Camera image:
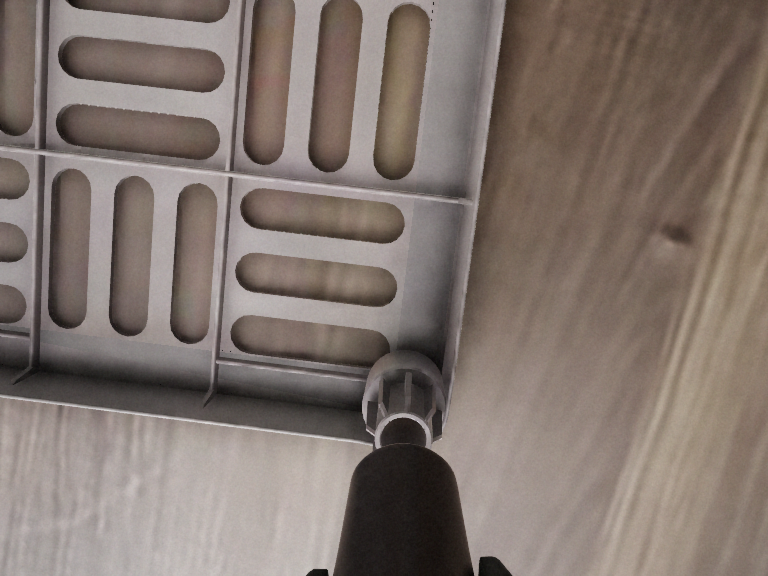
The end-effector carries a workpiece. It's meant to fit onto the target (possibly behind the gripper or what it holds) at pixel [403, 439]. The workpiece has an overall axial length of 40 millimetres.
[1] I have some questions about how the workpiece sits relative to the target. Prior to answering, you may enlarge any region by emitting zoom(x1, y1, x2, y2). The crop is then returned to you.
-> zoom(280, 326, 530, 576)
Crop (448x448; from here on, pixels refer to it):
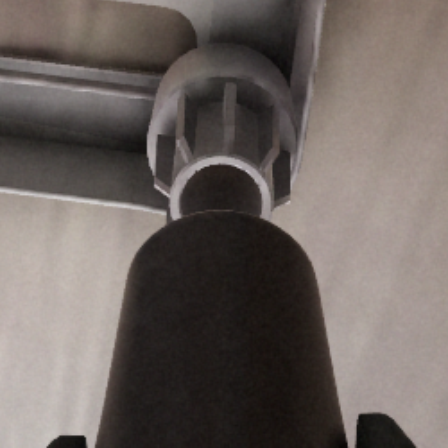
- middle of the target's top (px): x=220, y=203
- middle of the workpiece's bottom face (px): x=221, y=283
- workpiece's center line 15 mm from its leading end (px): x=221, y=378
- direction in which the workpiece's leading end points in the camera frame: [0.03, -0.36, 0.93]
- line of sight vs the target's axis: 23°
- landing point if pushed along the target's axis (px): x=222, y=218

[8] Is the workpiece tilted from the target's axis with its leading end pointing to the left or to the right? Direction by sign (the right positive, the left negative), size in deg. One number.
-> -1

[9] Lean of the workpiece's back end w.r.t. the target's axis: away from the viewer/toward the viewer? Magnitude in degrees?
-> 13° away

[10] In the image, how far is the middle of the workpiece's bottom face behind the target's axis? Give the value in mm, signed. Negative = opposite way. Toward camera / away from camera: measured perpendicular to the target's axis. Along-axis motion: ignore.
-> 2

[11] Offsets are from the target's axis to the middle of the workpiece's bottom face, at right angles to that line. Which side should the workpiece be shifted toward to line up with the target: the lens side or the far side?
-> the lens side
